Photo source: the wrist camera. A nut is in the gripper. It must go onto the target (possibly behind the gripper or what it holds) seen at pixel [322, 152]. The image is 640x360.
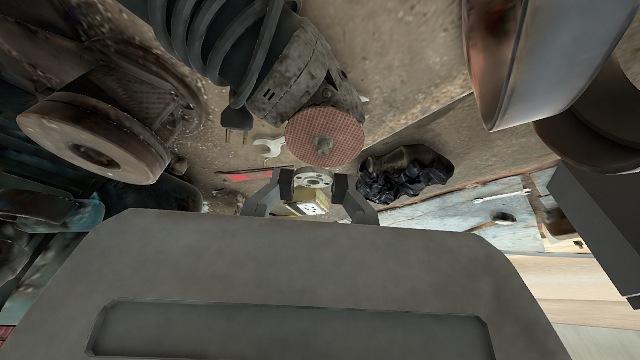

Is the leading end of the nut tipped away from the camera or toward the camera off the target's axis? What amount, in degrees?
Toward, 12°

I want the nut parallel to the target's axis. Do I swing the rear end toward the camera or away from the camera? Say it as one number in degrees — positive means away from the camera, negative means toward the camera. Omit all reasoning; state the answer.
-12

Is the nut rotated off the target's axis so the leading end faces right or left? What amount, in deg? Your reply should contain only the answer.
Left, 3°

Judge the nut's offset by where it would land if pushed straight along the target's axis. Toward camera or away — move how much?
9.9 mm toward the camera.

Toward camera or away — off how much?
9.9 mm away from the camera.
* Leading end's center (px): (313, 174)
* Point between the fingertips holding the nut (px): (313, 175)
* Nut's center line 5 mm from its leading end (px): (313, 180)
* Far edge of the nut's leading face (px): (312, 182)
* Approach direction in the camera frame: [0.10, -0.82, 0.57]
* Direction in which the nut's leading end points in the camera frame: [0.06, -0.92, 0.39]
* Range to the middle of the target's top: 14.6 cm
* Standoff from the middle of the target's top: 14.8 mm
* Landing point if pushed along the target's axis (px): (315, 160)
